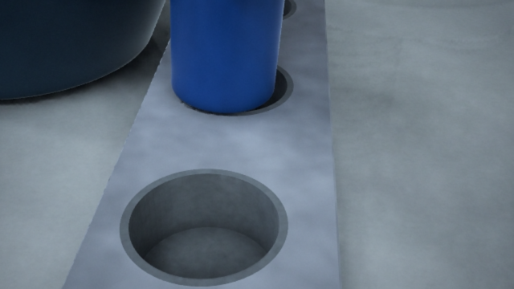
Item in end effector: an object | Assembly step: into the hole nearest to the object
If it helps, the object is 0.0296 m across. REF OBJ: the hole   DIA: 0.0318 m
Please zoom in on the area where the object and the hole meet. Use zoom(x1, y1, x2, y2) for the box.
zoom(120, 0, 380, 260)
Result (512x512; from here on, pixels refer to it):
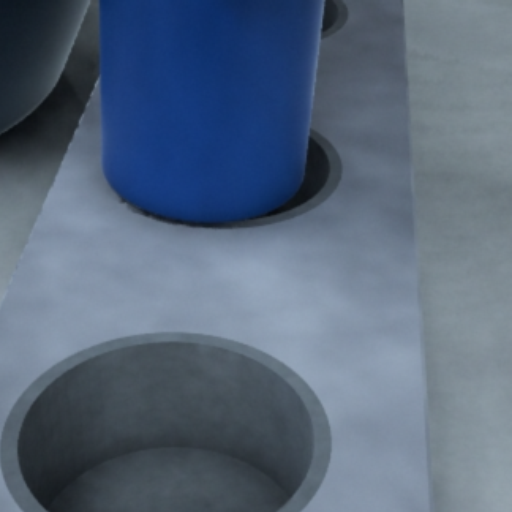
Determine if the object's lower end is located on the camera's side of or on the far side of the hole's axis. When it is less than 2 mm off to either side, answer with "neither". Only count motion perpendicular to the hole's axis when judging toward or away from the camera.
camera's side
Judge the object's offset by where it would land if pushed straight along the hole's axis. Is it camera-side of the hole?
Yes.
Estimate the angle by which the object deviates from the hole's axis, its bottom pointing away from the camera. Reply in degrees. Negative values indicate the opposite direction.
+2
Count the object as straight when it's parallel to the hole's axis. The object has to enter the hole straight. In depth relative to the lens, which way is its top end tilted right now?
Toward the lens
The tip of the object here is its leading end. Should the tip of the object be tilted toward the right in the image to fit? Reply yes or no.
yes
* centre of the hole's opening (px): (223, 163)
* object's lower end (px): (203, 166)
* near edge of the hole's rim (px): (224, 221)
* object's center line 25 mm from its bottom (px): (211, 6)
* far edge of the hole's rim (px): (223, 113)
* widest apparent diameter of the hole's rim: 213 px
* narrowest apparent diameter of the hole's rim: 107 px
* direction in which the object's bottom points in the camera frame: [-0.08, 0.79, 0.61]
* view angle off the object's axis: 58 degrees
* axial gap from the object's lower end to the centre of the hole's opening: 1.3 mm
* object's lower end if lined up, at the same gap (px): (223, 155)
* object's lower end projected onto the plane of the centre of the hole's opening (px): (203, 173)
